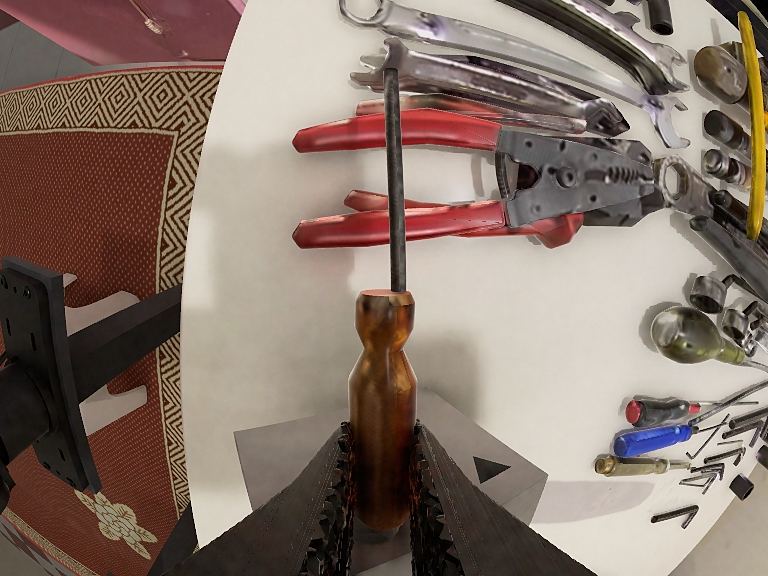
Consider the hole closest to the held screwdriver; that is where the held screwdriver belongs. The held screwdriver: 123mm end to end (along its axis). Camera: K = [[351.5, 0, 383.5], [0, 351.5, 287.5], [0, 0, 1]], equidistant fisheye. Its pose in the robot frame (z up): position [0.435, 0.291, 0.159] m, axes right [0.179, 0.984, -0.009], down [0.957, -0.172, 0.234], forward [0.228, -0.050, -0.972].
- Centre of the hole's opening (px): x=369, y=521
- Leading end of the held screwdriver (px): x=382, y=514
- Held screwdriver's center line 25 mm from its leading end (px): x=382, y=448
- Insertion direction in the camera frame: [-0.01, 0.97, 0.23]
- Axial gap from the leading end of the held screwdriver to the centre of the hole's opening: 3.7 mm
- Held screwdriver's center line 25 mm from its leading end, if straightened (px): x=382, y=454
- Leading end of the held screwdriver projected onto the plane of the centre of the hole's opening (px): x=382, y=521
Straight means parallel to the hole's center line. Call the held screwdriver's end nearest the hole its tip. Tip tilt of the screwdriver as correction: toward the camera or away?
As correction, the tip should be tilted 6° away from the camera.
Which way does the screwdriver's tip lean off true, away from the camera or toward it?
Toward
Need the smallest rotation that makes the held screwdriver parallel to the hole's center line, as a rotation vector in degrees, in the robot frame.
[1, 6, 0]
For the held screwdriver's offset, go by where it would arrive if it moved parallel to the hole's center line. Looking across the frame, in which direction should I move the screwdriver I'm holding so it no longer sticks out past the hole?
To the left.
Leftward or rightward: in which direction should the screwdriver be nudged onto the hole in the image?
Leftward
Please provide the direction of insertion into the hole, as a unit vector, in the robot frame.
[0.98, -0.19, 0.00]
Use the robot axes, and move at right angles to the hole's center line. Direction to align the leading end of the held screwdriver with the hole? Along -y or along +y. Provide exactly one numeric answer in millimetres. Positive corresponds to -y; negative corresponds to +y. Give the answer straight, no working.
3.7
